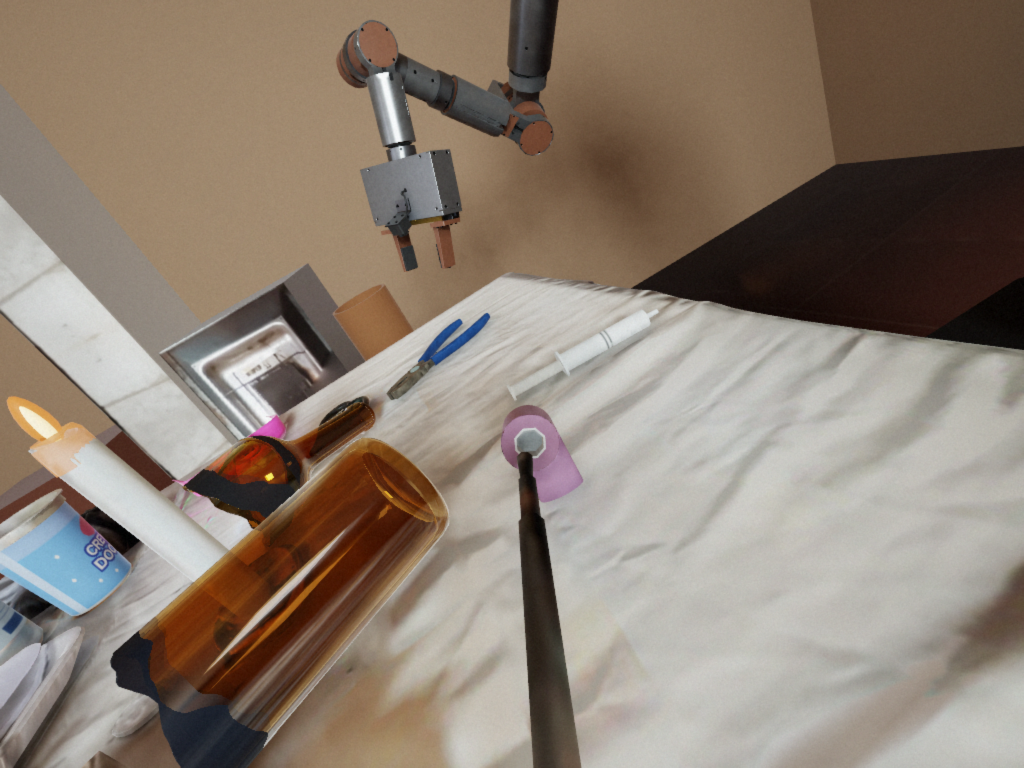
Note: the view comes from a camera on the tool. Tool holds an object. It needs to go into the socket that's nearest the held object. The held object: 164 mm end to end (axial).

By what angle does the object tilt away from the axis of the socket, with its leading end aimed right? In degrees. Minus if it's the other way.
-1
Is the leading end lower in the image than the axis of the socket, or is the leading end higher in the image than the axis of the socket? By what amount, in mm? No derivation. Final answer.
lower, 0.4 mm
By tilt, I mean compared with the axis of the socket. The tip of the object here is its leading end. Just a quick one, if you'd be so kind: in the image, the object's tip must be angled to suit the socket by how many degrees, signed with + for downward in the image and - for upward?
+13°
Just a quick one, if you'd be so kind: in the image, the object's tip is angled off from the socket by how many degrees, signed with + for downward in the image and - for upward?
-13°
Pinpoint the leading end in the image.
(524, 457)
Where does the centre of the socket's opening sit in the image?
(530, 443)
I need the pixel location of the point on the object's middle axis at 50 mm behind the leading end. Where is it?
(532, 530)
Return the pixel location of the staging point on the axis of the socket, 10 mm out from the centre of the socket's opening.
(530, 448)
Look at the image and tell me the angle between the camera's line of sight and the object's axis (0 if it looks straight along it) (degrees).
27°
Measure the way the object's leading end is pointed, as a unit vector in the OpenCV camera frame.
[-0.02, -0.31, 0.95]
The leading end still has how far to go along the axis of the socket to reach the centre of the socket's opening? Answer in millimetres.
Can't tell exactly when looking along the axis: about 14 to 37 mm. A side view would settle it.
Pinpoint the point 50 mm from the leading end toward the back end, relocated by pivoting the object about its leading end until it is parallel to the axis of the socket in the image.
(528, 497)
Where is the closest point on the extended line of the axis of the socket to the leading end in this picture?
(532, 456)
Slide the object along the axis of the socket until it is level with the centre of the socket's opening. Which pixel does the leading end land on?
(523, 444)
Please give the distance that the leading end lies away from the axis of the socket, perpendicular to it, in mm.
3.2 mm
